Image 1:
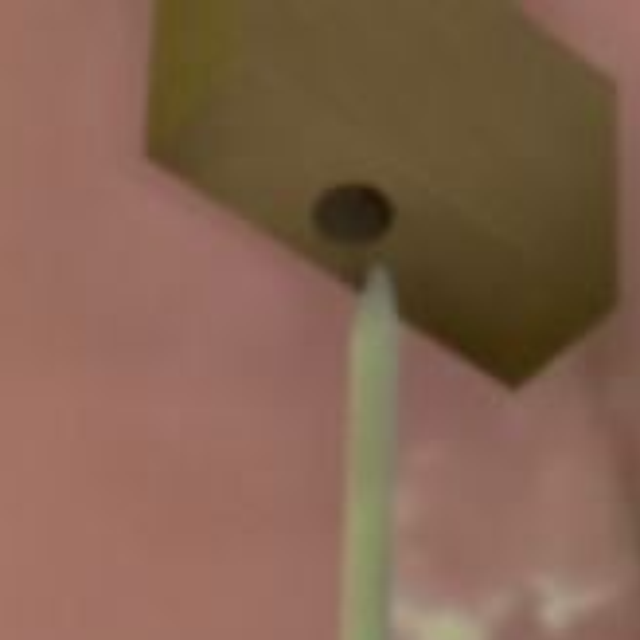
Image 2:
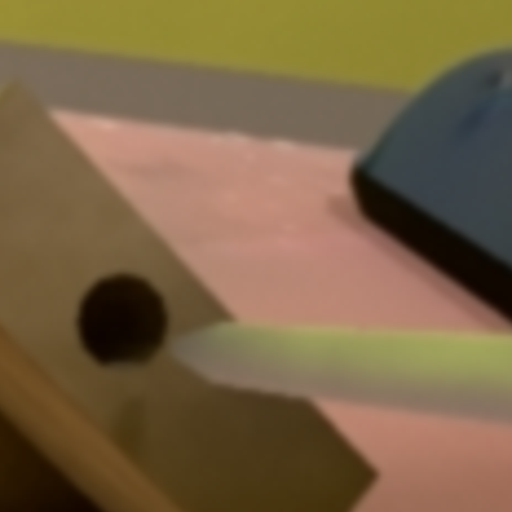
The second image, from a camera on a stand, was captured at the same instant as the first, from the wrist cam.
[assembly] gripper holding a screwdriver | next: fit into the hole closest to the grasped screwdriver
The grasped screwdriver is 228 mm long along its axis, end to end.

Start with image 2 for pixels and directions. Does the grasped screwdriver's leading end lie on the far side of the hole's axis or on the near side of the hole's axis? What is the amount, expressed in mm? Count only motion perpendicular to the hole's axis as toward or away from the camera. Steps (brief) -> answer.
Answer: Image 2: leading end at (180, 347), hole at (123, 321)
Image 1: leading end at (378, 272), hole at (353, 214)
Let g be the gap along the axis, d the offset away from image 2's camera, and s the offset downward in image 2
s ≈ 1.8 mm
In image 2 it looks 4.1 mm out along the axis: 0.39 g + 0.92 d - 0.02 s = 4.1
In image 1 it looks 4.7 mm out along the axis: 0.7 g - 0.05 d + 0.71 s = 4.7
Solving: g = 5.1 mm, d = 2.4 mm
So: 2.4 mm to the far side
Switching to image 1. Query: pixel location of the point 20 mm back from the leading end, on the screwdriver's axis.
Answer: (372, 450)
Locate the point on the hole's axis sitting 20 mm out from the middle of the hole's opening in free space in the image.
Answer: (346, 386)
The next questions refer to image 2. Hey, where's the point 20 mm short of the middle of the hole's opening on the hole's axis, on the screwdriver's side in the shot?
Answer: (254, 322)
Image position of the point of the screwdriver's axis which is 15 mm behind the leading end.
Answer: (288, 360)
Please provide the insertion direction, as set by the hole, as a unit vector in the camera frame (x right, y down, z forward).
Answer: [-0.39, 0.19, 0.90]
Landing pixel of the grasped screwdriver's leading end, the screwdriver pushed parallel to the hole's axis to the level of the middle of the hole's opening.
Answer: (151, 346)
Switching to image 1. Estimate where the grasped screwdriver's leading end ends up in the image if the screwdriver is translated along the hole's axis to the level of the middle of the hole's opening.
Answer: (379, 229)
